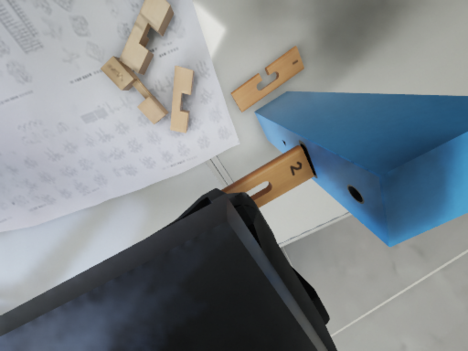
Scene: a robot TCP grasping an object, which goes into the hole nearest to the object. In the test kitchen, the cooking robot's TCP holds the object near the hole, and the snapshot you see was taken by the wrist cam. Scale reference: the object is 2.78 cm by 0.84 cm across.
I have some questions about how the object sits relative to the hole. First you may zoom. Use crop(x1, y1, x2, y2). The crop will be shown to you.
crop(220, 120, 320, 220)
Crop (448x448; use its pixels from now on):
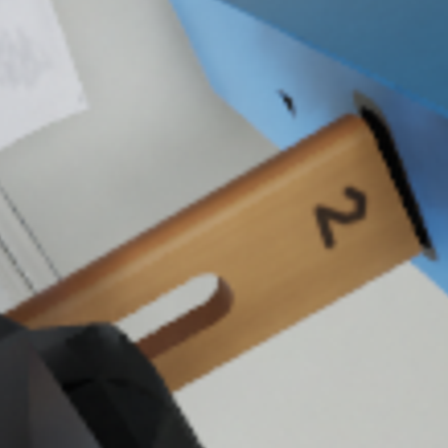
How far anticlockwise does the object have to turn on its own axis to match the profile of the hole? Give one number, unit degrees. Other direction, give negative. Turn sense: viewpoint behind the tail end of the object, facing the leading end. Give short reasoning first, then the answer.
Across its leading end, its midline runs from [352, 113] to [412, 251]
Matched to the hole, that would run from [358, 116] to [406, 247]
So it's rolled about 8° anticlockwise
Final answer: -8
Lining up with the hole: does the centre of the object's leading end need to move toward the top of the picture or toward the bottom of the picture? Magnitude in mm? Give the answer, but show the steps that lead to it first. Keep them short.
Leading end at [383, 185], hole at [395, 180]
Gap along the axis ≈ 2.2 mm
Pushed straight in, it lands at [395, 178]
Its miss has a component of 1.6 px toward the top of the picture
Scale that way ≈ 6.06 px/mm
Offset = 1.6 / 6.06 = 0.3 mm
Final answer: 0.3 mm down
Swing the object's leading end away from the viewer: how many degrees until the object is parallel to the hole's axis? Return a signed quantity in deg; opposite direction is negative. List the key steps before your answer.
If it were straight, the object would be seen about 75° from end-on
It's seen about 72° from end-on
Its tail end leans 75 - 72 = 3° toward the viewer, so its leading end points away from the viewer
Final answer: -3
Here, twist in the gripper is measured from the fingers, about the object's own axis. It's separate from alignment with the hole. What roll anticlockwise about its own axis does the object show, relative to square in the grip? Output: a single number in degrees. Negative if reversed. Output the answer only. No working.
1
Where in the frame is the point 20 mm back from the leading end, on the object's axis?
[277, 245]
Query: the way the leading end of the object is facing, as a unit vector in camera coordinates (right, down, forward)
[0.86, -0.51, -0.07]
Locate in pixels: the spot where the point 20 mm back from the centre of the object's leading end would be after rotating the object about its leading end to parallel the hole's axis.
[275, 244]
